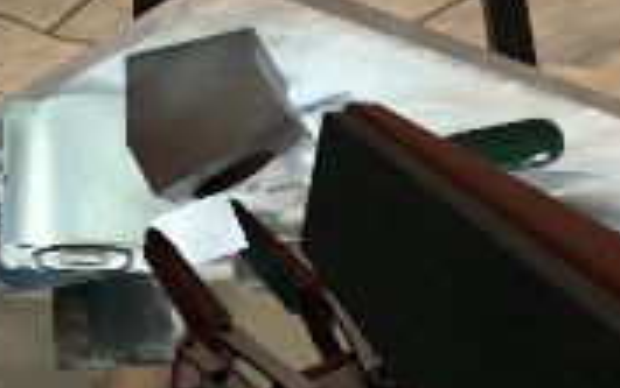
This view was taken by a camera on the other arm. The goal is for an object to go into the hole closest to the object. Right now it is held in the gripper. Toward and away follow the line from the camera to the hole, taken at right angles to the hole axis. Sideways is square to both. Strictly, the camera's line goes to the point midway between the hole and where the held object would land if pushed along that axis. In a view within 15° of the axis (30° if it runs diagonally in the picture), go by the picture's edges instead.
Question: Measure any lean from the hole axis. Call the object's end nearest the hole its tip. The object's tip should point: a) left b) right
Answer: a

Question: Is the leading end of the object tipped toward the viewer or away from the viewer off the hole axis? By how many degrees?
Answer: toward, 9 degrees

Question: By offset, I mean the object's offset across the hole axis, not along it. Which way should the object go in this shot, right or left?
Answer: It should go right.

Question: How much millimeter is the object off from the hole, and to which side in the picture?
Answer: 25.9 mm to the left
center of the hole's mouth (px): (233, 176)
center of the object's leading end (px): (188, 207)
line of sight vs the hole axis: 76 degrees
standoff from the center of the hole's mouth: 4.2 mm
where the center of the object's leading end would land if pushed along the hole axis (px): (184, 200)
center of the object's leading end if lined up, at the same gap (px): (237, 183)
